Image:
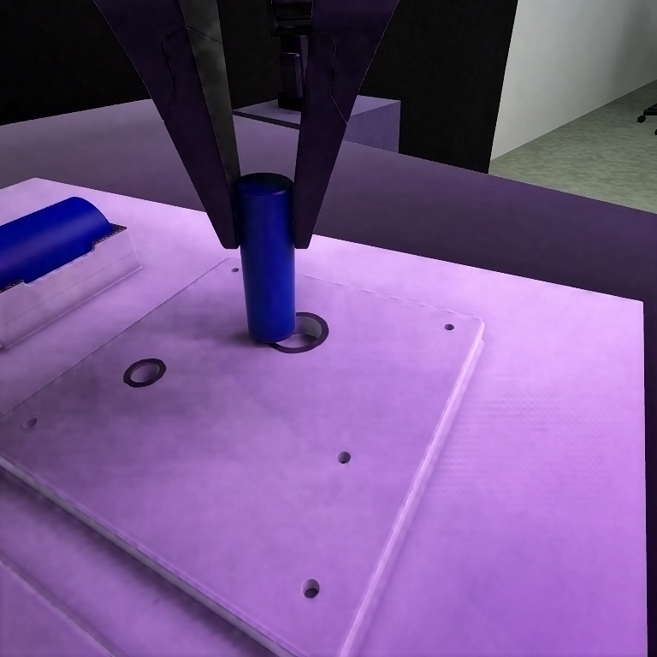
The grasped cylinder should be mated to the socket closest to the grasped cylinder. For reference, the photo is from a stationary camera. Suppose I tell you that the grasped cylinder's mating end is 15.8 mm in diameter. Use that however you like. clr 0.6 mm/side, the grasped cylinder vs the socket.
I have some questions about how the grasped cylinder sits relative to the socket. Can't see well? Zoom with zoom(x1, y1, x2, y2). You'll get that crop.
zoom(150, 170, 390, 410)
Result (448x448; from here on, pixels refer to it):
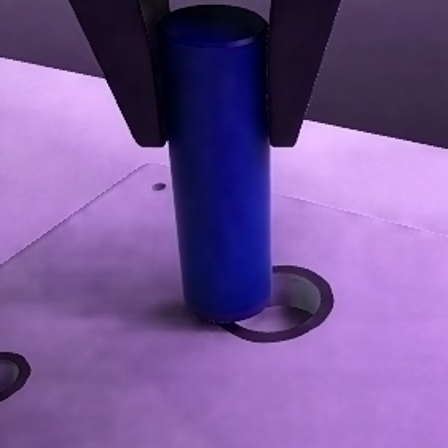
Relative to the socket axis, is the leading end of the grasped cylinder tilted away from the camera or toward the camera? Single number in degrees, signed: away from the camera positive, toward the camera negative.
2
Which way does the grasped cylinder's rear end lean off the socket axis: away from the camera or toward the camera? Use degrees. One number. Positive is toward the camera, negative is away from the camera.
2
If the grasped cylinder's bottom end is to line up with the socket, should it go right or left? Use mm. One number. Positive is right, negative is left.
8
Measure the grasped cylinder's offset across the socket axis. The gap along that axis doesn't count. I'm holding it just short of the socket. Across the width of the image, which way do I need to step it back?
To the right.
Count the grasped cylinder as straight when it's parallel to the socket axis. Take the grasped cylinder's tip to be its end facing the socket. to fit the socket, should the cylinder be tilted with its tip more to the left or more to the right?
right
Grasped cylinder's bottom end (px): (228, 295)
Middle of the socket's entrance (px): (273, 301)
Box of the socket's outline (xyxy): [226, 272, 320, 331]
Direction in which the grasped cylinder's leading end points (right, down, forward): [-0.04, 0.78, 0.63]
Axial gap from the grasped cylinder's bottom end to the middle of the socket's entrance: 2 mm
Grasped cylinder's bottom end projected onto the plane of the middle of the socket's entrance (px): (229, 304)
